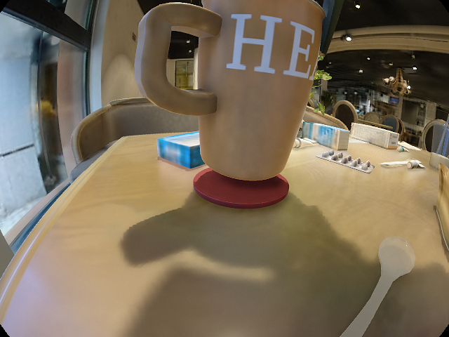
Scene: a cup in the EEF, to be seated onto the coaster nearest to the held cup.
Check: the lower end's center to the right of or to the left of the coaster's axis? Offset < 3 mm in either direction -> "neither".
neither
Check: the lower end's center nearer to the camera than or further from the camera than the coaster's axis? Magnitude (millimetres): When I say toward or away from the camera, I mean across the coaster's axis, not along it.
Can't tell exactly from this view: somewhere between 1.0 mm nearer and 10.0 mm further. I'd look again from closer, or from another side.
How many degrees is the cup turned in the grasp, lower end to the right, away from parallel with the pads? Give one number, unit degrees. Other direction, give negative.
1
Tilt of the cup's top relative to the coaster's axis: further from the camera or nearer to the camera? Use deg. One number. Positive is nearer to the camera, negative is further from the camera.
11
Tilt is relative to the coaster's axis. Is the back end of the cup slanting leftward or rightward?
It slants rightward.
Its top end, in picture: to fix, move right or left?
left
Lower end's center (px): (243, 157)
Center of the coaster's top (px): (241, 178)
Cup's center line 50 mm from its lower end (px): (251, 101)
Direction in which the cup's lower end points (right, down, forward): [-0.09, 0.85, 0.52]
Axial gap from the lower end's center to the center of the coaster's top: 20.2 mm
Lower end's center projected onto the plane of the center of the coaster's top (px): (241, 178)
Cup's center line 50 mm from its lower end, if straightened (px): (245, 99)
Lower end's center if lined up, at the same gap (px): (242, 157)
